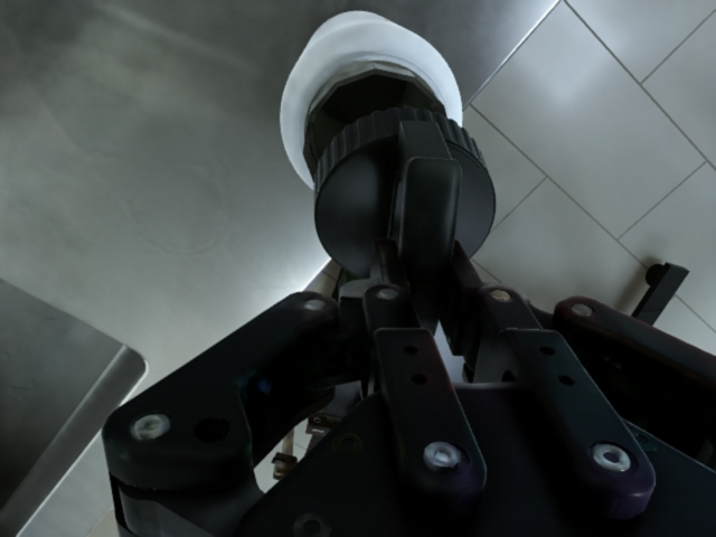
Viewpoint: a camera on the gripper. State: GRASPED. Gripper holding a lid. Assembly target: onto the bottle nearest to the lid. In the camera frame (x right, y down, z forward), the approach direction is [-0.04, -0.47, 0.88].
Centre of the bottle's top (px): (378,149)
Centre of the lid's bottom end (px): (399,188)
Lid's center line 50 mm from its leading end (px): (414,268)
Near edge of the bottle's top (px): (355,73)
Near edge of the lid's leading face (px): (375,110)
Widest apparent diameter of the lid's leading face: 172 px
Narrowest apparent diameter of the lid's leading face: 147 px
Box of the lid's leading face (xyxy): [314, 106, 485, 254]
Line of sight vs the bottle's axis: 16°
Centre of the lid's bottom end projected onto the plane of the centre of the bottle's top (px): (395,178)
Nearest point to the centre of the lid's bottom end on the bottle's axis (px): (380,158)

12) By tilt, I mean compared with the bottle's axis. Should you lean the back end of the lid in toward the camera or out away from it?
toward

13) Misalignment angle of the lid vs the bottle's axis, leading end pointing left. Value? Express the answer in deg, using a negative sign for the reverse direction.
-3

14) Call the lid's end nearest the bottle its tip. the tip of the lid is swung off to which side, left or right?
right

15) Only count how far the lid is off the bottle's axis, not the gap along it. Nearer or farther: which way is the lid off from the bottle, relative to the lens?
Farther

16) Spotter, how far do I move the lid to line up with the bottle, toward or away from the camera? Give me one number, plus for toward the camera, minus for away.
+14.5 mm
